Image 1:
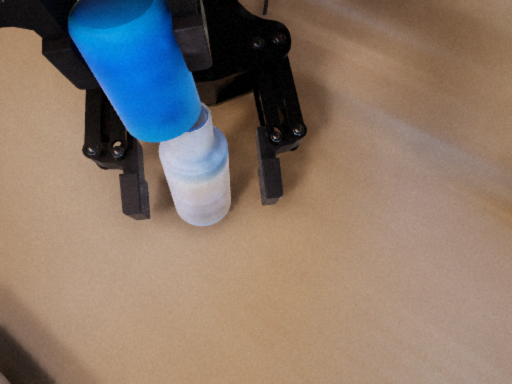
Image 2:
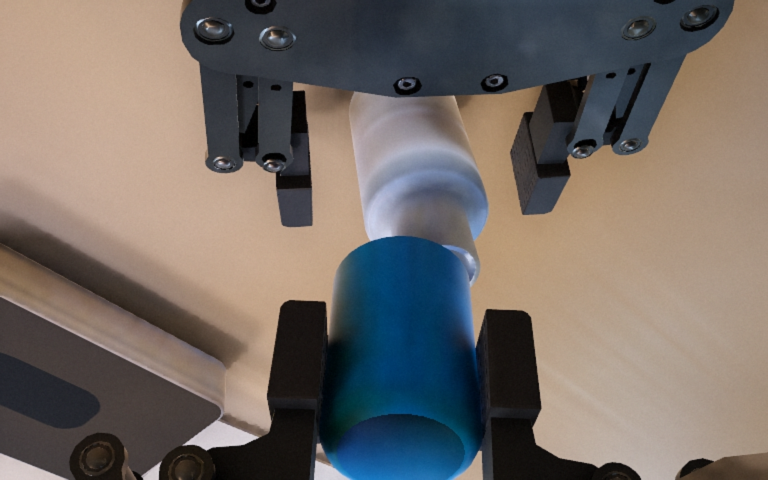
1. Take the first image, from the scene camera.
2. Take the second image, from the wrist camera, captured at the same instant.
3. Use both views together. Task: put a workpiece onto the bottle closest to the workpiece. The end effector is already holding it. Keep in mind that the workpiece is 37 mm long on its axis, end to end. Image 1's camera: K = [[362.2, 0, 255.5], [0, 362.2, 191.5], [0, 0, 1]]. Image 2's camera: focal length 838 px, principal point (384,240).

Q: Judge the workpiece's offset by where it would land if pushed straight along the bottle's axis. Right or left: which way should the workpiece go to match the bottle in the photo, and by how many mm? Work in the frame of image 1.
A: Right, 7.9 mm
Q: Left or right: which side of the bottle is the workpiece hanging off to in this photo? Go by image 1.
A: left
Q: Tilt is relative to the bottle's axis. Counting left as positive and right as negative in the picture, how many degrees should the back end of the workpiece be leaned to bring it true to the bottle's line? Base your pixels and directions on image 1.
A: -7°
